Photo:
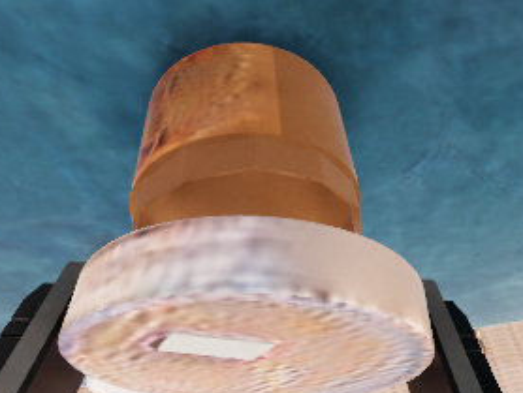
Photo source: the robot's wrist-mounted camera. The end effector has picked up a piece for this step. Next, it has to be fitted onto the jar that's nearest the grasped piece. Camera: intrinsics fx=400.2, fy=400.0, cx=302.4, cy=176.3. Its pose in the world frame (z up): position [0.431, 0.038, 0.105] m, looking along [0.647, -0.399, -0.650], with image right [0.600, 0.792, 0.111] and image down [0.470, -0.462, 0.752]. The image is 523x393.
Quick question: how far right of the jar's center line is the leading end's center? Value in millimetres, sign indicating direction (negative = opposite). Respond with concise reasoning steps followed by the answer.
Leading end at (257, 306), jar at (250, 244)
Gap along the axis ≈ 28.8 mm
Pushed straight on, it lands at (253, 215)
Its miss has a component of 3.9 px right
Scale that way ≈ 3.16 px/mm
Offset = 3.9 / 3.16 = 1.2 mm
Answer: +1.2
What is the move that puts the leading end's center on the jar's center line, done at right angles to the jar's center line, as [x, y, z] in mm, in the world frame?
[11.2, -11.6, 0.0]
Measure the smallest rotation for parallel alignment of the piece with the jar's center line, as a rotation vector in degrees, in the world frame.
[-5, 3, 0]
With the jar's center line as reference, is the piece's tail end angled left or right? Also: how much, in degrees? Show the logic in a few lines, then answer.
Leading end at (257, 306)
10 mm back along its center line: (254, 346)
If it were straight, that would be at (258, 346)
The difference has a component of 4.3 px left
At about 4.17 px/mm, that's 4.3 / 4.17 = 1.0 mm
Its tail end leans asin(1.0 / 10) = 6° that way, so its leading end points right
Answer: Left, 6°
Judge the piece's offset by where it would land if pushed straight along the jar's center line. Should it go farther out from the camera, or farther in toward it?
Farther out from the camera, 16.1 mm.
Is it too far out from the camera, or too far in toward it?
Too far in toward the camera, 16.1 mm.
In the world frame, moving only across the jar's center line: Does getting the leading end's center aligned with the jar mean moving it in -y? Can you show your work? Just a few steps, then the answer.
Move right ≈ -1.2 mm, along [0.66, 0.75, 0.00]
Move away from the camera ≈ 16.1 mm, along [0.75, -0.66, 0.00]
y: -1.2 × 0.75 + 16.1 × -0.66 = -11.5 mm
Answer: Yes
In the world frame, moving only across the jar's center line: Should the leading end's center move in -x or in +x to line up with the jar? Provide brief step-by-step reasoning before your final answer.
Move right ≈ -1.2 mm, along [0.66, 0.75, 0.00]
Move away from the camera ≈ 16.1 mm, along [0.75, -0.66, 0.00]
x: -1.2 × 0.66 + 16.1 × 0.75 = 11.3 mm
Answer: +x
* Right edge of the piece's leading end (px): (415, 310)
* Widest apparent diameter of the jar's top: 233 px
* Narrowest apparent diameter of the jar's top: 127 px
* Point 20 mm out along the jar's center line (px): (252, 301)
